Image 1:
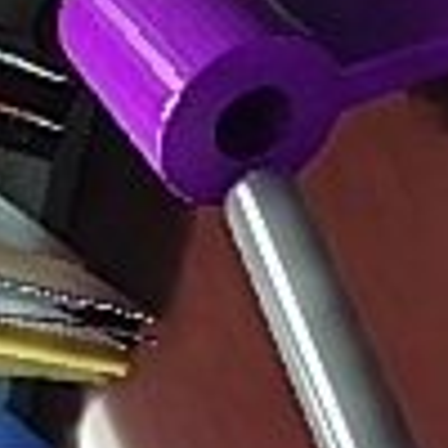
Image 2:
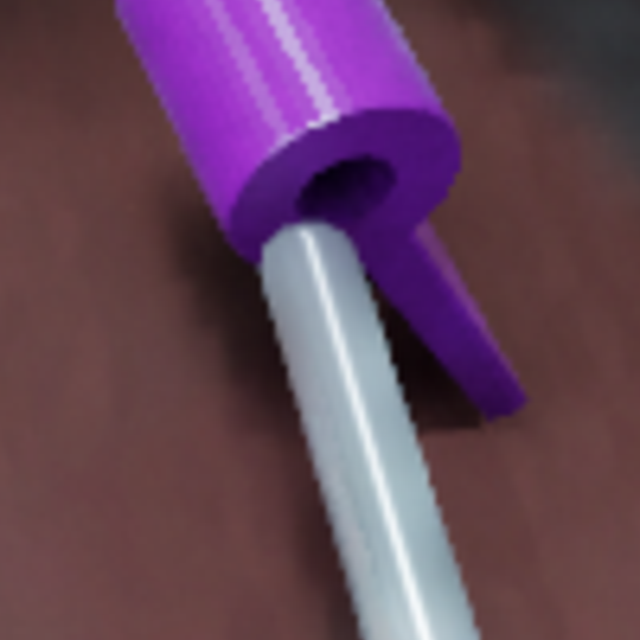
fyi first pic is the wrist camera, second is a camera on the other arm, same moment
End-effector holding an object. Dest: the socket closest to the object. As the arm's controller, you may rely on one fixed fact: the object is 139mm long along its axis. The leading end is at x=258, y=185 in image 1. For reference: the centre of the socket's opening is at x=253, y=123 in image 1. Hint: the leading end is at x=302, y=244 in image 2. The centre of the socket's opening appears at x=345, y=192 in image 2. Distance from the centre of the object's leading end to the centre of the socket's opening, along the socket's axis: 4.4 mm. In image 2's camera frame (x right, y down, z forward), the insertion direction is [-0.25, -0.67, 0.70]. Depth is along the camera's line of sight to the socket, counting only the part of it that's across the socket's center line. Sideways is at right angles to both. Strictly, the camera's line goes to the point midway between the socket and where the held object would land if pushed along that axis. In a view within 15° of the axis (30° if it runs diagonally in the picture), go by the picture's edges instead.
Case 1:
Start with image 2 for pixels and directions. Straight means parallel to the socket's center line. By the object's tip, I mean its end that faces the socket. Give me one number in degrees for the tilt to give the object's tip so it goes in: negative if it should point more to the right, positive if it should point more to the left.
+8°

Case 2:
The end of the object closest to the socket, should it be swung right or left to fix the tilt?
It should be swung left.

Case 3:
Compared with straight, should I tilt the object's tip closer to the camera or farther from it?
Closer to the camera.

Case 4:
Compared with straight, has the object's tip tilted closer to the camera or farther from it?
Farther from the camera.

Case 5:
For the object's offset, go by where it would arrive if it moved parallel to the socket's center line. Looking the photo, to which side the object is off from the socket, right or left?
Left

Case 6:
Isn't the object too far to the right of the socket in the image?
No
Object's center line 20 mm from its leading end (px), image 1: x=309, y=306
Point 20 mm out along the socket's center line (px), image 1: x=337, y=216
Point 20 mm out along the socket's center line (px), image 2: x=424, y=340
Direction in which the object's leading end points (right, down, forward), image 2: [-0.05, -0.60, 0.80]
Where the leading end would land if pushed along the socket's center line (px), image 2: x=286, y=212
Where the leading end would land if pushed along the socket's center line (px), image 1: x=242, y=166
